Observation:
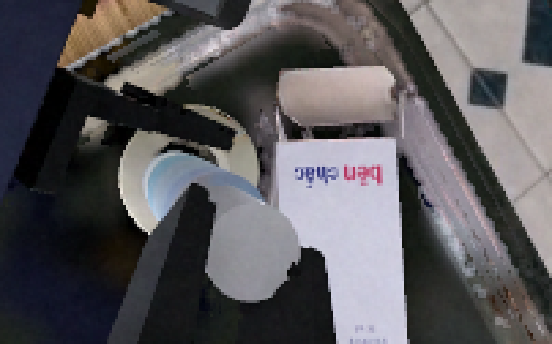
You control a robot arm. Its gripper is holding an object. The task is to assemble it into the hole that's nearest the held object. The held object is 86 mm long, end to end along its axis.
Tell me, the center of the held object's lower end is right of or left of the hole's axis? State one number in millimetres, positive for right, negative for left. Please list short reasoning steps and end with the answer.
Leading end at (174, 183), hole at (190, 174)
Gap along the axis ≈ 7.2 mm
Pushed straight in, it lands at (171, 183)
Its miss has a component of 18.7 px left
Scale that way ≈ 2.91 px/mm
Offset = 18.7 / 2.91 = 6.4 mm
=> -6.4
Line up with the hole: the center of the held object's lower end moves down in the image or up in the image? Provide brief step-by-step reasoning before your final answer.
Leading end at (174, 183), hole at (190, 174)
Gap along the axis ≈ 7.2 mm
Pushed straight in, it lands at (171, 183)
Its miss has a component of 8.6 px down in the image
Scale that way ≈ 2.93 px/mm
Offset = 8.6 / 2.93 = 2.9 mm
=> Up
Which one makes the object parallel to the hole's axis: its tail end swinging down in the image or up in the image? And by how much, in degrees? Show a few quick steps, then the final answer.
Leading end at (174, 183)
50 mm back along its center line: (206, 212)
If it were straight, that would be at (202, 186)
The difference has a component of 25.9 px down in the image
At about 4.3 px/mm, that's 25.9 / 4.3 = 6.0 mm
Its tail end leans asin(6.0 / 50) = 7° that way, so its leading end points up in the image
=> Up, 7°
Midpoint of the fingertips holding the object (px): (234, 246)
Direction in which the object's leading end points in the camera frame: [-0.14, -0.12, 0.98]
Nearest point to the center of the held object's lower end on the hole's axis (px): (194, 174)
